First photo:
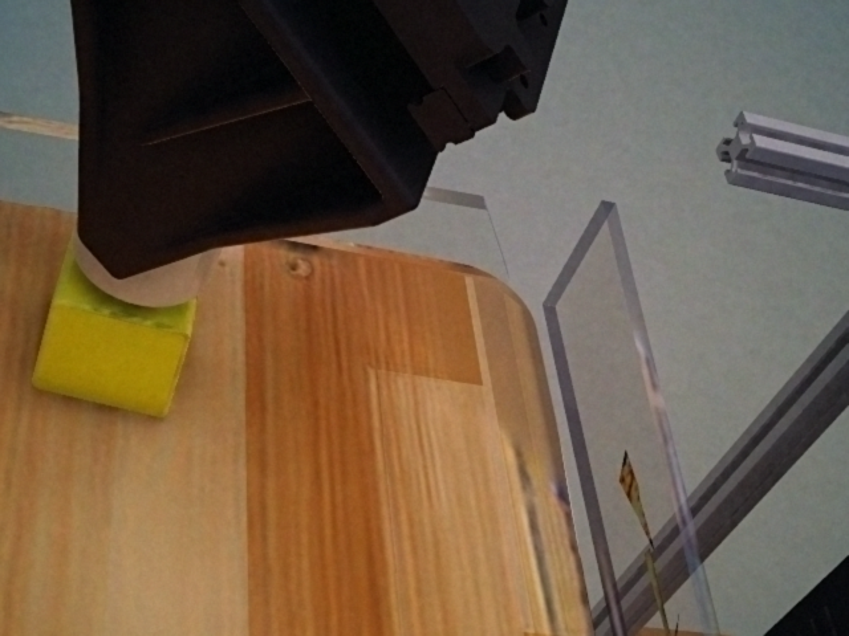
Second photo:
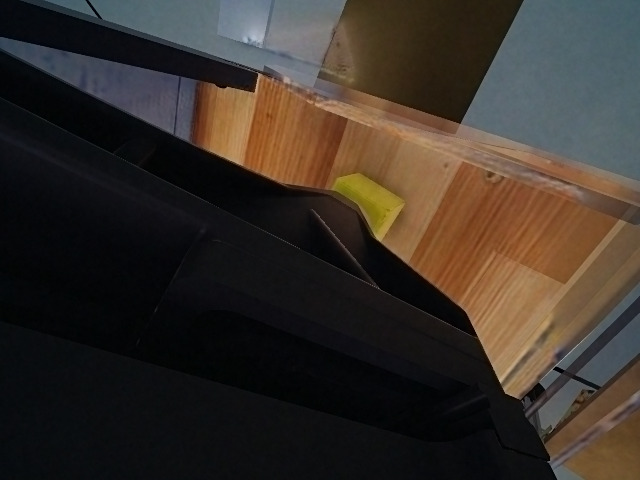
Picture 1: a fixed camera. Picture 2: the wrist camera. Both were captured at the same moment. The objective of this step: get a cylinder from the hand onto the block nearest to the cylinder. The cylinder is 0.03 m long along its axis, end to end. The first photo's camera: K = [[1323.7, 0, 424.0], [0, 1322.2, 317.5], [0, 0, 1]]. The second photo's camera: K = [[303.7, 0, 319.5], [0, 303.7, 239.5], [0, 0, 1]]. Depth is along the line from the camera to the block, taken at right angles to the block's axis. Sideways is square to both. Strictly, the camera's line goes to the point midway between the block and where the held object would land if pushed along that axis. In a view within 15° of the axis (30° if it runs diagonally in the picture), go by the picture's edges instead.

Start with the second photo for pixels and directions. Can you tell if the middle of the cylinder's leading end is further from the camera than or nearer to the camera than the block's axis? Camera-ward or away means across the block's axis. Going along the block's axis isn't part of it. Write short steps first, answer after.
The second photo: leading end at (341, 228), block at (347, 220)
The first photo: leading end at (142, 256), block at (134, 267)
Let g be the gap along the axis, d the offset away from the second photo's camera, and s the offset downward in the second photo
s ≈ 1.9 mm
In the second photo it looks 3.9 mm out along the axis: 0.45 g + 0.89 d - 0.01 s = 3.9
In the first photo it looks 2.6 mm out along the axis: 0.71 g - 0.63 d - 0.33 s = 2.6
Solving: g = 5.8 mm, d = 1.5 mm
Answer: further
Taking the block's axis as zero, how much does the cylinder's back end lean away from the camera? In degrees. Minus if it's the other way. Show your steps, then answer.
Leading end at (341, 228)
10 mm back along its center line: (331, 234)
If it were straight, that would be at (331, 234)
The difference has a component of 0.3 px nearer to the camera
At about 2.07 px/mm, that's 0.3 / 2.07 = 0.1 mm
Its back end leans asin(0.1 / 10) = 1° that way, so its leading end points further from the camera
Answer: -1
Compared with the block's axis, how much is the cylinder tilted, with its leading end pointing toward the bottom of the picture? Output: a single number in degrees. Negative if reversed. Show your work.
Leading end at (341, 228)
10 mm back along its center line: (331, 234)
If it were straight, that would be at (331, 234)
The difference has a component of 0.3 px toward the bottom of the picture
At about 2.4 px/mm, that's 0.3 / 2.4 = 0.1 mm
Its back end leans asin(0.1 / 10) = 1° that way, so its leading end points toward the top of the picture
Answer: -1
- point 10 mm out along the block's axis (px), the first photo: (144, 234)
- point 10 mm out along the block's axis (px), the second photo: (337, 225)
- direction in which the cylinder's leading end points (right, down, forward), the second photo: [0.45, -0.27, 0.85]
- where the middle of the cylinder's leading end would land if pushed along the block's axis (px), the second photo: (346, 225)
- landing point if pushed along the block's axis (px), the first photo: (137, 275)
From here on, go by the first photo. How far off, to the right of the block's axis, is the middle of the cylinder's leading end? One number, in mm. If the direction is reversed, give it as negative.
0.9
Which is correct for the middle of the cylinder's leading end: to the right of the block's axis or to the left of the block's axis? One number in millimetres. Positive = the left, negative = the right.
-0.9
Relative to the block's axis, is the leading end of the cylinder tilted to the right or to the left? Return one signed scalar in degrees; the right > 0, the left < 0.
-1
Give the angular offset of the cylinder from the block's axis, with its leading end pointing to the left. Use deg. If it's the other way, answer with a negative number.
1
